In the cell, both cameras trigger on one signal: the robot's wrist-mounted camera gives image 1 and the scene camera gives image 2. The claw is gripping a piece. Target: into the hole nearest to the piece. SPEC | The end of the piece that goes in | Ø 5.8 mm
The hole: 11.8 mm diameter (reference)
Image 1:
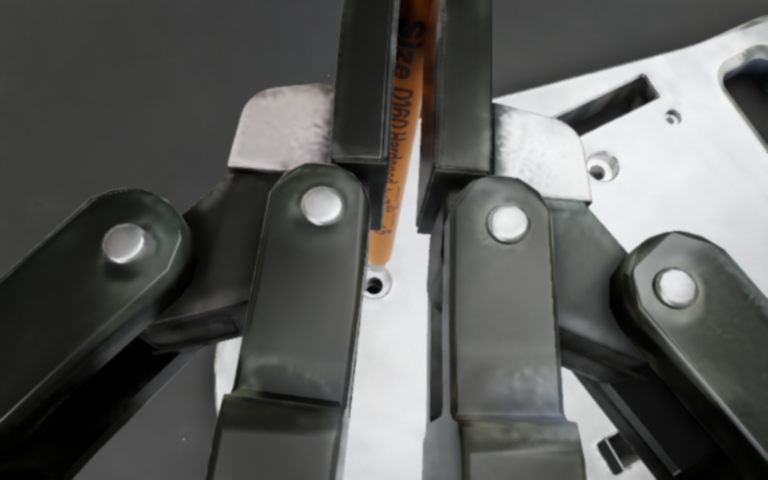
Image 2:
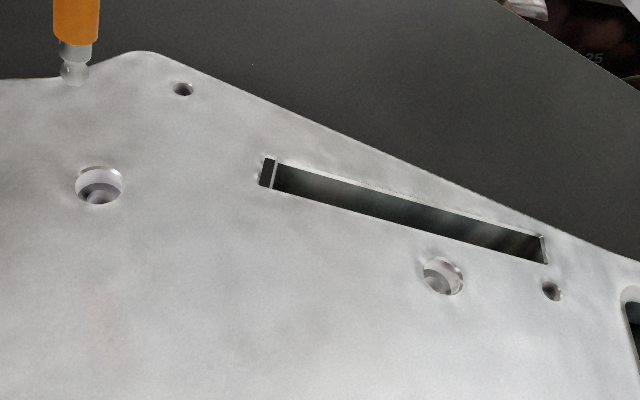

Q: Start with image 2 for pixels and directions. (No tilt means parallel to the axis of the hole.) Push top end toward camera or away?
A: toward
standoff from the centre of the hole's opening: 38.7 mm
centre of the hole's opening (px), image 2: (99, 184)
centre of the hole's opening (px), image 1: (374, 281)
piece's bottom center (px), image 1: (376, 266)
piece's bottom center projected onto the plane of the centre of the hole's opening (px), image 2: (84, 193)
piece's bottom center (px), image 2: (74, 80)

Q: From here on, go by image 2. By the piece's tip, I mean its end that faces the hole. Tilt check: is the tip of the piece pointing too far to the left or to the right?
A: left

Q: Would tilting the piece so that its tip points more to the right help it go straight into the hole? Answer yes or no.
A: yes
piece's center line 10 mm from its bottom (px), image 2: (75, 39)

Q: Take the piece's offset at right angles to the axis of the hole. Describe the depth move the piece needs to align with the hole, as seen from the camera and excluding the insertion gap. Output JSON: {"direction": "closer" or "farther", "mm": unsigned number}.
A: {"direction": "farther", "mm": 2.6}
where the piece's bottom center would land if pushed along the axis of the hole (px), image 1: (373, 293)
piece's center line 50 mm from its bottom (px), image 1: (386, 194)
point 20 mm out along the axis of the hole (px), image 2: (96, 133)

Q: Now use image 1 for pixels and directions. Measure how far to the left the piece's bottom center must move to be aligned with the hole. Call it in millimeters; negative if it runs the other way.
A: -0.2

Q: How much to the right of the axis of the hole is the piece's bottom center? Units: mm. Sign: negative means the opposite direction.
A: -0.2
